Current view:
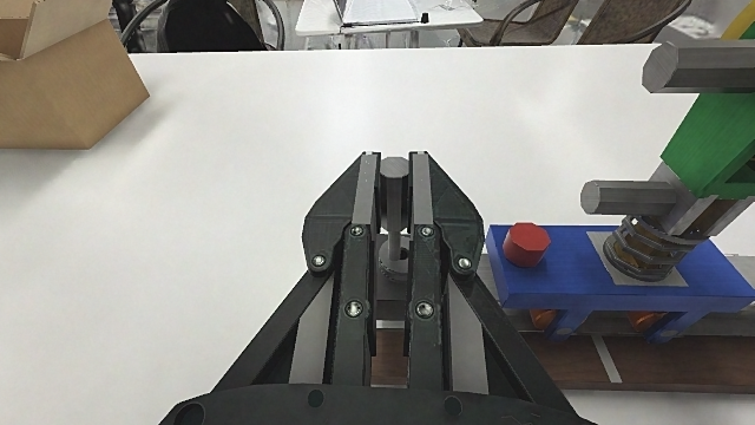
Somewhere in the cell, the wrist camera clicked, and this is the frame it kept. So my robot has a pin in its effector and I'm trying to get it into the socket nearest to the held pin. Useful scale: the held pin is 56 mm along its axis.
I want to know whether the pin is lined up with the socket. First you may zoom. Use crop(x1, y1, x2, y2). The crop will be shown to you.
crop(340, 180, 460, 300)
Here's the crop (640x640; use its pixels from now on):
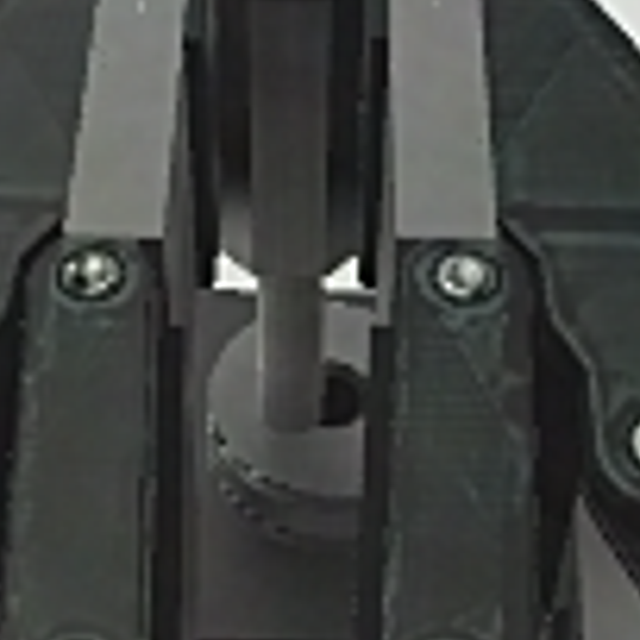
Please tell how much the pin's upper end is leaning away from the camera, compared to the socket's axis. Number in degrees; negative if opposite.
+2.4
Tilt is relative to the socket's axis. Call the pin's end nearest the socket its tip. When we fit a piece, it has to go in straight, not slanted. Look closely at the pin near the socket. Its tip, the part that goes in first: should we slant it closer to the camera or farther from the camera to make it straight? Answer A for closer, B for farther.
B
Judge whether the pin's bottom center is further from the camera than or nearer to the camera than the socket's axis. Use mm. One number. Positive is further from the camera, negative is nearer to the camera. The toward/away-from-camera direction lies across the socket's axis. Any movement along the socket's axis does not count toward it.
-5.5
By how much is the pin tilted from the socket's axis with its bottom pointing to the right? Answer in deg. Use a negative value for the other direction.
+0.8
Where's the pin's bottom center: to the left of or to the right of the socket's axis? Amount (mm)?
Left, 3.6 mm
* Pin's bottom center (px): [290, 415]
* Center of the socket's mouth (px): [328, 394]
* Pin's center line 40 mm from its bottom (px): [291, 95]
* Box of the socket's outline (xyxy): [291, 365, 365, 424]
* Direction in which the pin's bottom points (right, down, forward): [0.03, 0.73, 0.68]
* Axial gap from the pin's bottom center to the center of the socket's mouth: 3.5 mm
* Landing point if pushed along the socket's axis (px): [289, 437]
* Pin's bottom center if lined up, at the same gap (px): [329, 371]
